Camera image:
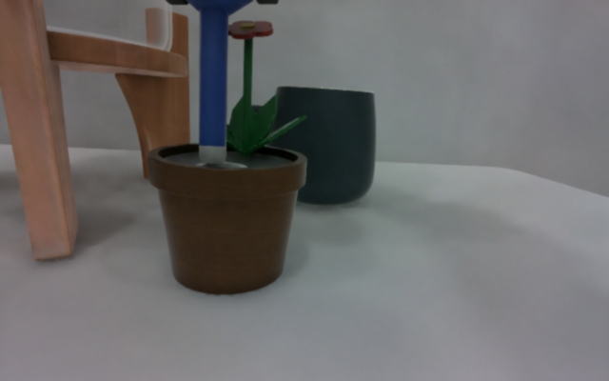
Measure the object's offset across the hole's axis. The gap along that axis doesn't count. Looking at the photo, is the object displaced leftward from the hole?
Yes
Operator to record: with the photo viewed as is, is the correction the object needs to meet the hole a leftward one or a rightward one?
Rightward
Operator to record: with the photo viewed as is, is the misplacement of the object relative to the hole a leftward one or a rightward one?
Leftward
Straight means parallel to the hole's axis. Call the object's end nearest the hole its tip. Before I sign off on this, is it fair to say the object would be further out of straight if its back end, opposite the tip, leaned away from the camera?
Yes
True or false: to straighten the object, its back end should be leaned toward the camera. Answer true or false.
true
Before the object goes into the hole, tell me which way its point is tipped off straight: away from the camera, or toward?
Toward
